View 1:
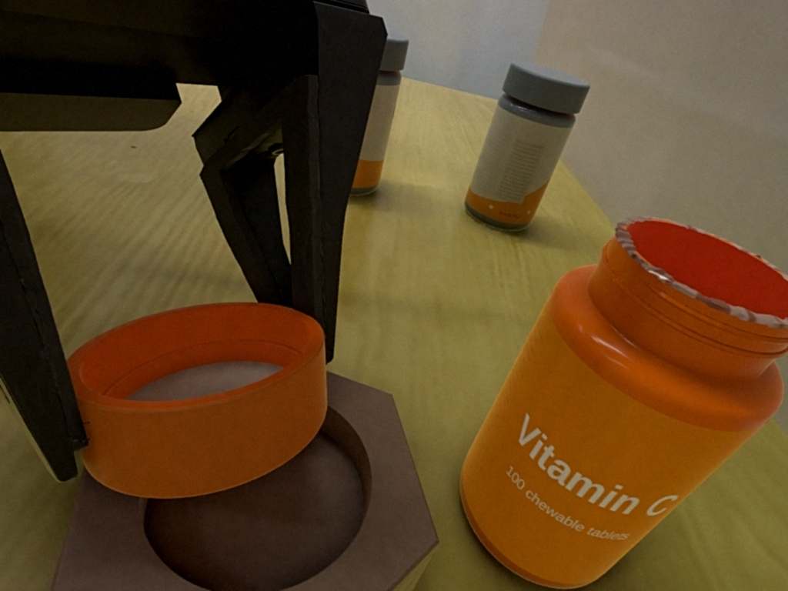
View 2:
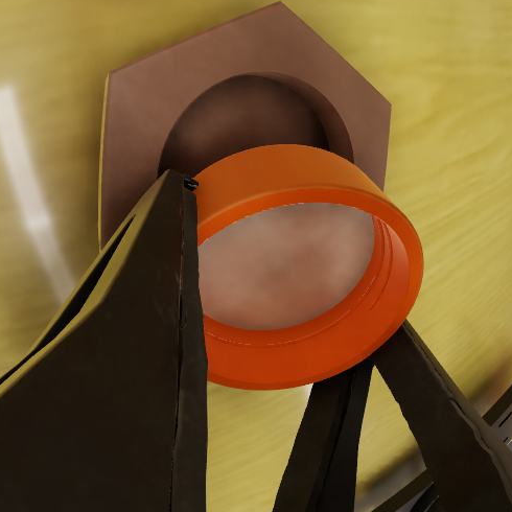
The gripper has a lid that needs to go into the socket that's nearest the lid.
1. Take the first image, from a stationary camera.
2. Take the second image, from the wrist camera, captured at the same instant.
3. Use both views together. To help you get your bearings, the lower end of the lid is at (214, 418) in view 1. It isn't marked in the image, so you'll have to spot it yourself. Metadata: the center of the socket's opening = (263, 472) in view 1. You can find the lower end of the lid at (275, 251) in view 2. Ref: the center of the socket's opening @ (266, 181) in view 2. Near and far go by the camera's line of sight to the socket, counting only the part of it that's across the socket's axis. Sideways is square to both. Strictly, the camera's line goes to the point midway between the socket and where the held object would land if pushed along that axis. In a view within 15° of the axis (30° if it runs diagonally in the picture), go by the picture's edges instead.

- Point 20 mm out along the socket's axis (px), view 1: (269, 417)
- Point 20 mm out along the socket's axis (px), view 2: (311, 200)
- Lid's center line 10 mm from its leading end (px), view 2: (284, 281)
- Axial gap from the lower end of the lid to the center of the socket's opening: 11 mm
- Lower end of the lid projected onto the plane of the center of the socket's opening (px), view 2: (255, 236)
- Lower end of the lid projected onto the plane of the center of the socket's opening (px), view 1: (215, 447)
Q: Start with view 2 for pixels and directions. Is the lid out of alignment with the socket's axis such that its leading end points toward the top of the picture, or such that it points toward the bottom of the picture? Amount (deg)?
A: 20° up
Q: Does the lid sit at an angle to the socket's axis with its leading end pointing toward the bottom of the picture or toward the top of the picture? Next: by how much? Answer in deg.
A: 20° up
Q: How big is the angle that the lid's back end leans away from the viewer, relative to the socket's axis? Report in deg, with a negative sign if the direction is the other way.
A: -4
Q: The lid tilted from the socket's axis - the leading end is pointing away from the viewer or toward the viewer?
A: Away
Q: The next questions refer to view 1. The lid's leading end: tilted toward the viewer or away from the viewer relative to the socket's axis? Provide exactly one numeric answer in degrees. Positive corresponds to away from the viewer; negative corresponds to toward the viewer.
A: -19
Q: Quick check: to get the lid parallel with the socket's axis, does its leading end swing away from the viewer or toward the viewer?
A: Away
